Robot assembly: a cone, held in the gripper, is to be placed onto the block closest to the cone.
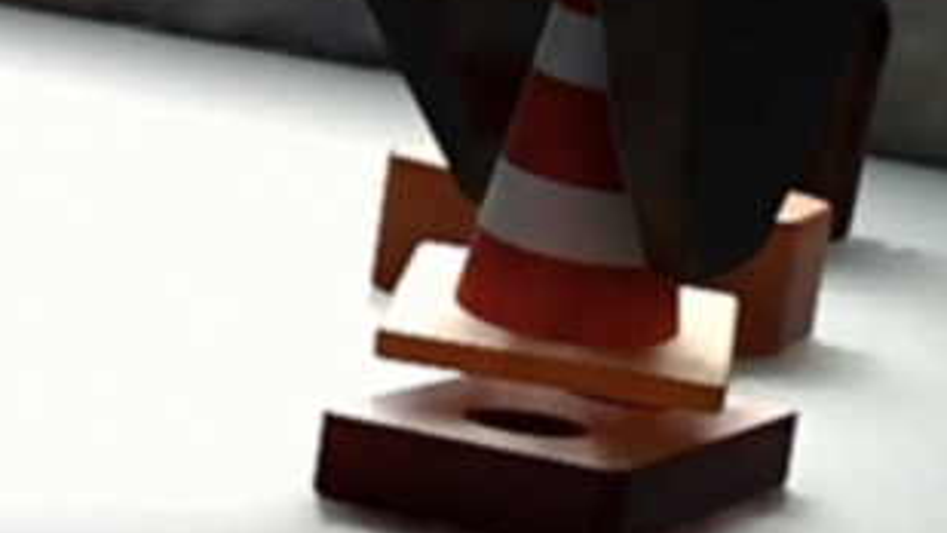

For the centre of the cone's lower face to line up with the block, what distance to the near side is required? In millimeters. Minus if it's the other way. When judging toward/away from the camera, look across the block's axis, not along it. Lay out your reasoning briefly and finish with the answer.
Bottom at (562, 340), block at (576, 407)
Gap along the axis ≈ 4.6 mm
Pushed straight on, it lands at (554, 393)
Its miss has a component of 11.2 px to the far side
Scale that way ≈ 2.14 px/mm
Offset = 11.2 / 2.14 = 5.2 mm
So: +5.2
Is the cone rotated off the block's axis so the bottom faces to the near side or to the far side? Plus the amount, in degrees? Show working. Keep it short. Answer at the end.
If it were straight, the cone would be seen about 81° from end-on
It's seen about 73° from end-on
Its rear end leans 81 - 73 = 8° to the near side, so its bottom points to the far side
So: Far side, 8°
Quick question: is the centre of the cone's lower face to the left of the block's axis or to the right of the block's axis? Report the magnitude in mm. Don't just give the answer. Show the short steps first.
Bottom at (562, 340), block at (576, 407)
Gap along the axis ≈ 4.6 mm
Pushed straight on, it lands at (554, 393)
Its miss has a component of 23.9 px left
Scale that way ≈ 12.22 px/mm
Offset = 23.9 / 12.22 = 2.0 mm
So: Left, 2.0 mm
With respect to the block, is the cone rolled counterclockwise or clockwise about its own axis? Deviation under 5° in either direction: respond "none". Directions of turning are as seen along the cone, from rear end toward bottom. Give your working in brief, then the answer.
Across its bottom, its midline runs from (393, 311) to (729, 369)
Matched to the block, that would run from (410, 298) to (718, 383)
So it's rolled about 19° counterclockwise
So: Counterclockwise
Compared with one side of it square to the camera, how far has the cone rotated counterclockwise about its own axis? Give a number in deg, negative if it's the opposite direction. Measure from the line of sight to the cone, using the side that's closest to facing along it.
-2
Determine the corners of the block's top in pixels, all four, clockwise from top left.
(312, 408), (536, 352), (804, 407), (625, 474)
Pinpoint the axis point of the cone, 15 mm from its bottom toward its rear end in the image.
(592, 170)
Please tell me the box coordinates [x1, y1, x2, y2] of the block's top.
[312, 352, 804, 474]
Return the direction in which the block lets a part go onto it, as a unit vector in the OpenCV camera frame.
[-0.17, 0.98, 0.11]
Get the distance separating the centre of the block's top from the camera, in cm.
26.0 cm
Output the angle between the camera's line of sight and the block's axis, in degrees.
80°
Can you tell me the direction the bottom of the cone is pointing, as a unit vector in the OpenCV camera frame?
[-0.21, 0.95, 0.24]
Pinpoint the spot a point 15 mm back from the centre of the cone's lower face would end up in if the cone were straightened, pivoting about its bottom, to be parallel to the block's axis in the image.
(589, 166)
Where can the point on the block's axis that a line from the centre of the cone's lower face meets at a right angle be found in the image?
(585, 354)
